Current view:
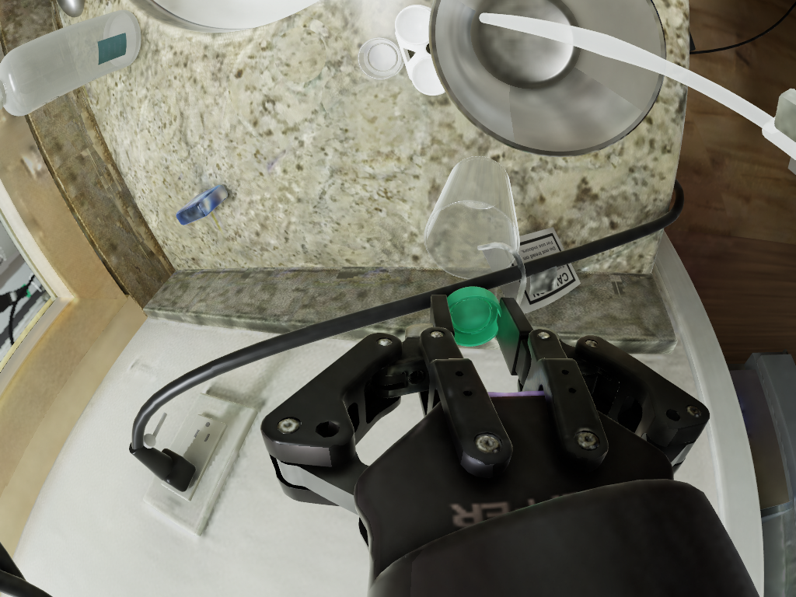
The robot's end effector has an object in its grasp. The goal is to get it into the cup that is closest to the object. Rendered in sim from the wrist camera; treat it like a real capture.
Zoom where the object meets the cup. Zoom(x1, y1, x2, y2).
zoom(380, 150, 610, 380)
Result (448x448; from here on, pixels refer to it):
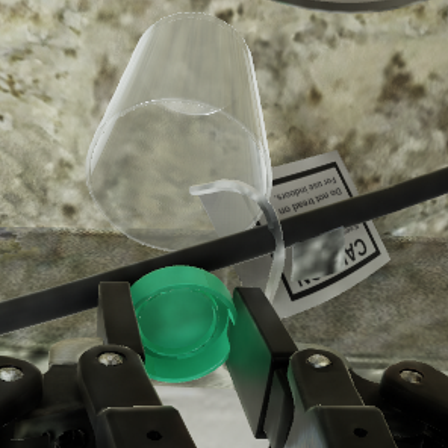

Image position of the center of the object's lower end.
[175, 314]

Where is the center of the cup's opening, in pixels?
[177, 181]

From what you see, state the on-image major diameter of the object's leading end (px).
116 px

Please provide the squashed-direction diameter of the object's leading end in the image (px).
95 px

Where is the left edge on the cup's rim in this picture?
[89, 169]

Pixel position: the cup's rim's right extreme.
[266, 194]

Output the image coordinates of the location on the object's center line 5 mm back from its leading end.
[178, 325]

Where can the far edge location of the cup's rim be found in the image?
[169, 248]

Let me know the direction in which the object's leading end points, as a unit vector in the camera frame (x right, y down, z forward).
[0.05, -0.54, 0.84]

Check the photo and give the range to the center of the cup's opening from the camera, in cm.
19.2 cm

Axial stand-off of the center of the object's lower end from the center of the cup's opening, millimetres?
35.2 mm

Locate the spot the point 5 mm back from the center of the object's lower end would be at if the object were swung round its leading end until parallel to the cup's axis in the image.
[173, 328]

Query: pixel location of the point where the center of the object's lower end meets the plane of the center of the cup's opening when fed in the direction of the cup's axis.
[187, 228]

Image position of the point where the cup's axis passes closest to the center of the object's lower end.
[165, 265]

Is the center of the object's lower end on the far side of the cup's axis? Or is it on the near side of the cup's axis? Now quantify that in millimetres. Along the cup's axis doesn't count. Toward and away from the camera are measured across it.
Far side, 16.3 mm

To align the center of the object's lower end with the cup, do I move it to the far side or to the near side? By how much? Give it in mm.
Near side, 16.3 mm

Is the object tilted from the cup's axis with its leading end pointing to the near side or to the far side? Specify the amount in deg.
Far side, 13°

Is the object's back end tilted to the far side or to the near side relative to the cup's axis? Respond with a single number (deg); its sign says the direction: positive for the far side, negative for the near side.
-13

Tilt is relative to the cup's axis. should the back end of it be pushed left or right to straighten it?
left
